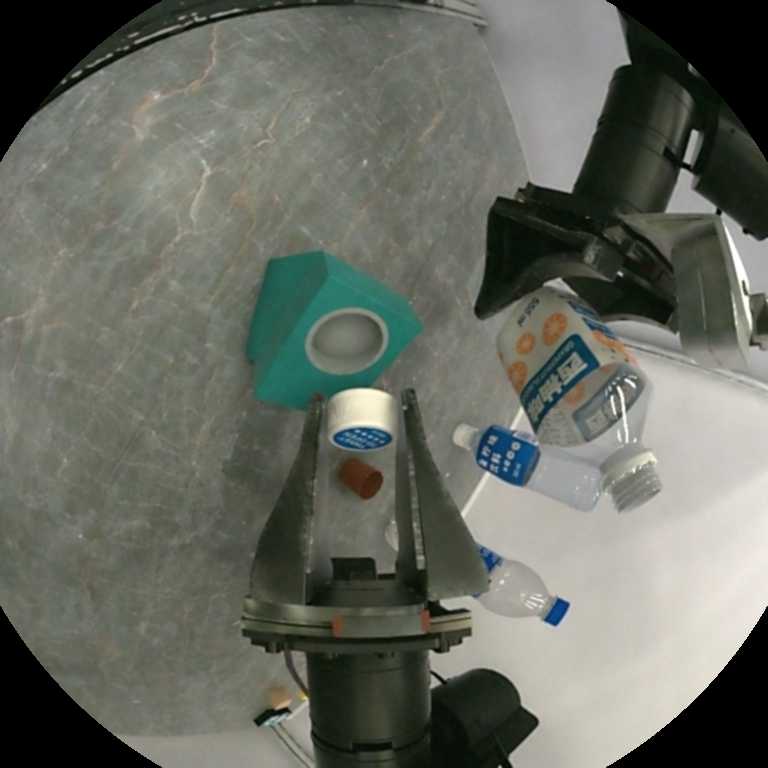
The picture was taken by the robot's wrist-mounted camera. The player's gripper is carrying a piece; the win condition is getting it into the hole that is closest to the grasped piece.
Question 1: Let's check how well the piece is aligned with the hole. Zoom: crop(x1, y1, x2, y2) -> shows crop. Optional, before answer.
crop(220, 220, 440, 440)
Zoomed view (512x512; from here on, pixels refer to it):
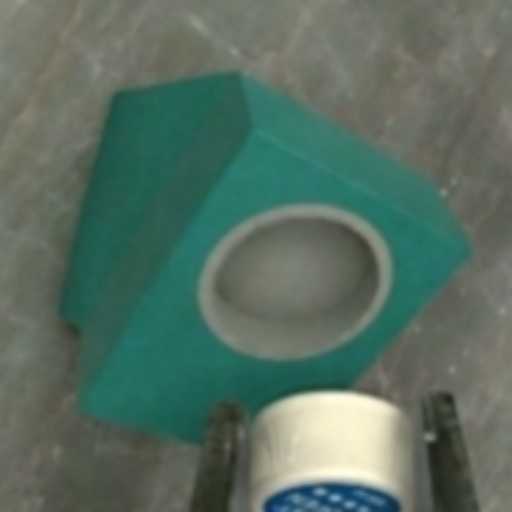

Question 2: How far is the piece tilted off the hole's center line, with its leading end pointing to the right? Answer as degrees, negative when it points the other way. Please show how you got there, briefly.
Leading end at (332, 434)
10 mm back along its center line: (331, 482)
If it were straight, that would be at (343, 476)
The difference has a component of 13.2 px to the left
At about 5.52 px/mm, that's 13.2 / 5.52 = 2.4 mm
Its back end leans asin(2.4 / 10) = 14° that way, so its leading end points to the right
=> 14

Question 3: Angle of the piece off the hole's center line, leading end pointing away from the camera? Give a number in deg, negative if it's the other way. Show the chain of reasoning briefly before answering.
Leading end at (332, 434)
10 mm back along its center line: (331, 482)
If it were straight, that would be at (343, 476)
The difference has a component of 4.9 px further from the camera
At about 3.15 px/mm, that's 4.9 / 3.15 = 1.6 mm
Its back end leans asin(1.6 / 10) = 9° that way, so its leading end points nearer to the camera
=> -9

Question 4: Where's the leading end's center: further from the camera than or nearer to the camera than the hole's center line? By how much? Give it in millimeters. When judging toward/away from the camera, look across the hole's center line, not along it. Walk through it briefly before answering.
Leading end at (332, 434), hole at (297, 288)
Gap along the axis ≈ 24.6 mm
Pushed straight in, it lands at (307, 346)
Its miss has a component of 58.7 px further from the camera
Scale that way ≈ 3.64 px/mm
Offset = 58.7 / 3.64 = 16.1 mm
=> Further, 16.1 mm
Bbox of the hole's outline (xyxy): [211, 215, 379, 350]
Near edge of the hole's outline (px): (279, 219)
